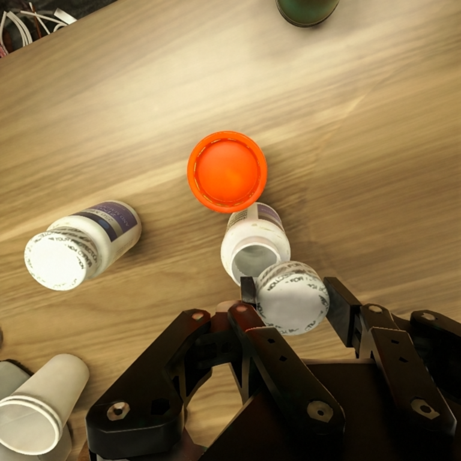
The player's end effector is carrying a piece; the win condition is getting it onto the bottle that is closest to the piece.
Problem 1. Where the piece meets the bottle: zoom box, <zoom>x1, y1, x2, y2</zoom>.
<zoom>200, 190, 370, 360</zoom>
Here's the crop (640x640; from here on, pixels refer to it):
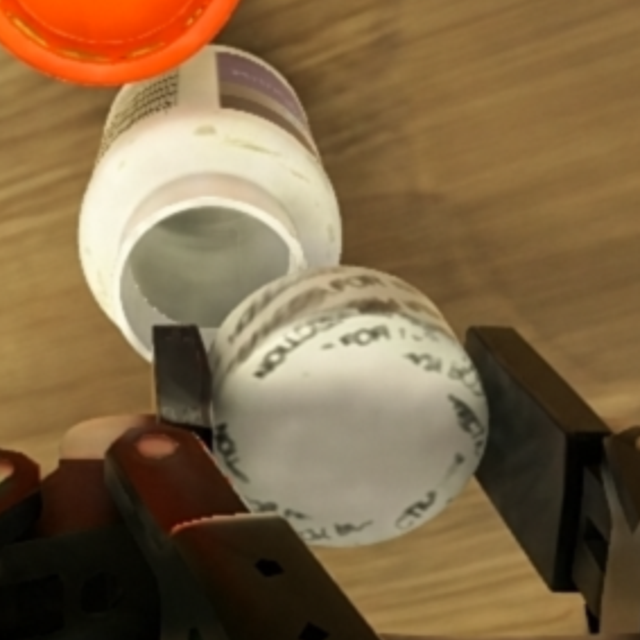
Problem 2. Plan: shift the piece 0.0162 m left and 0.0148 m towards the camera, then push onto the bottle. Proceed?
No. Swing the piece's back end 3.3° left and 3.9° towards the camera, pivoting on its leading end. Then make that move, and push it straight on.
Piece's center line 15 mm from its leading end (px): (348, 430)
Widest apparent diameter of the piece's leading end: 251 px
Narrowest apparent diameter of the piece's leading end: 212 px
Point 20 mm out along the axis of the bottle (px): (212, 353)
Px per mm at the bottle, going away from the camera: 5.9
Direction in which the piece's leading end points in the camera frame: [0.00, -0.35, 0.94]
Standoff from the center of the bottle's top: 0.0028 m
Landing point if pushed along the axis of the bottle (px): (326, 364)
